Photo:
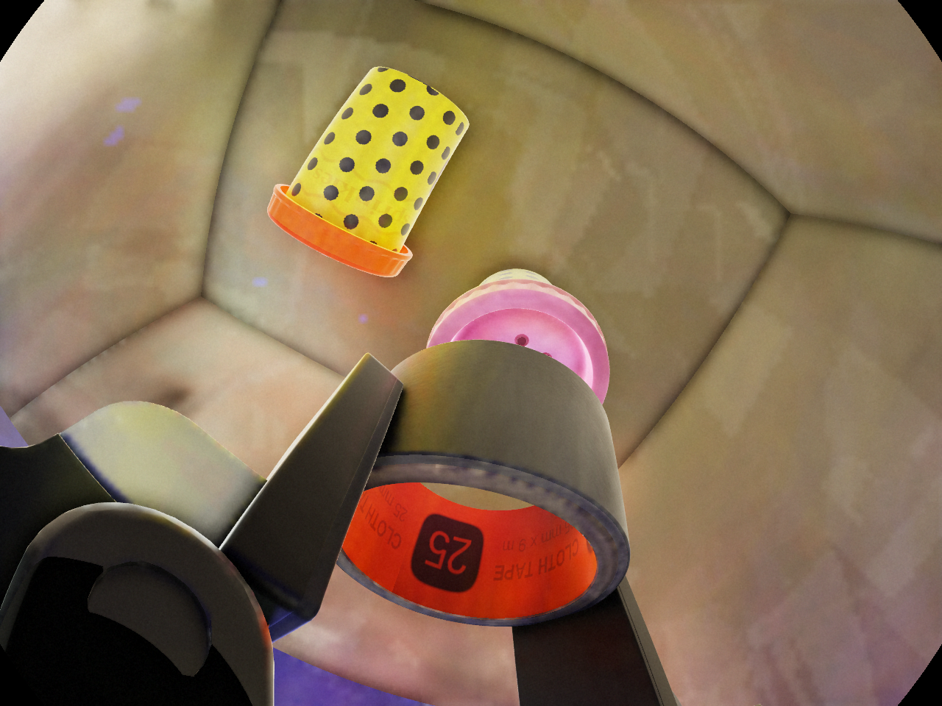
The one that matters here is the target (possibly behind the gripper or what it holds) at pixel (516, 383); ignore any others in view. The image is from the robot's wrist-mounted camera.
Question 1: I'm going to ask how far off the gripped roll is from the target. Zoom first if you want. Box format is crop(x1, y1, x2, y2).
crop(290, 180, 730, 620)
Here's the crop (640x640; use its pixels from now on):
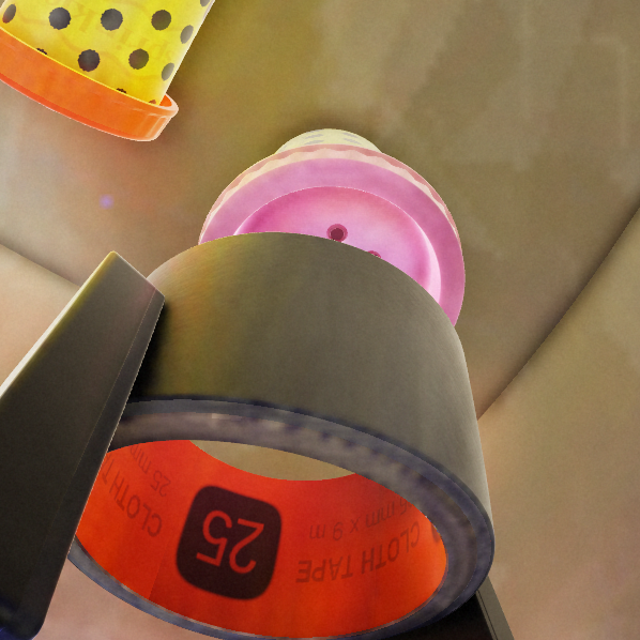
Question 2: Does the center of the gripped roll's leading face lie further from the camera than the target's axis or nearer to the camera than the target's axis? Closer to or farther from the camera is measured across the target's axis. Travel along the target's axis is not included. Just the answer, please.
Nearer
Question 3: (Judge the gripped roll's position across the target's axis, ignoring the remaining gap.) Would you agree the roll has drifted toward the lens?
Yes
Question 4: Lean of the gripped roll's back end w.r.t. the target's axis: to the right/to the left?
Left
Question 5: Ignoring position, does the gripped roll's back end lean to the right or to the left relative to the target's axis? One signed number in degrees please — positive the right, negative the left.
-3
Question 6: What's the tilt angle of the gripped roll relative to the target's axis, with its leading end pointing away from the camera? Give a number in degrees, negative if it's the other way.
-4
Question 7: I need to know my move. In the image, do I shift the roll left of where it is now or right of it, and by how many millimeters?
Right of it, 5.6 mm
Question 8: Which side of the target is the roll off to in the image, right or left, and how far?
Left, 5.6 mm
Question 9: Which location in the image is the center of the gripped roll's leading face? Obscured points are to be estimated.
(285, 390)
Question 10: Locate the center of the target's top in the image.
(329, 296)
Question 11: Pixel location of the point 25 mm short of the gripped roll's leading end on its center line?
(250, 557)
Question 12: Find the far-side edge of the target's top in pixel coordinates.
(320, 403)
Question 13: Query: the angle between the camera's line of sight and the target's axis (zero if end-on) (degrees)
29°
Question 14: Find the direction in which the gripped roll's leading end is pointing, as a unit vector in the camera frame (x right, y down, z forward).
[0.17, -0.47, 0.87]
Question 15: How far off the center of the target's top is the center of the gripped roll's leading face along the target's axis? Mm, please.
30.8 mm
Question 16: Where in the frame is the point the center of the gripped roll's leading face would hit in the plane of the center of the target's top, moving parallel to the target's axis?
(298, 279)
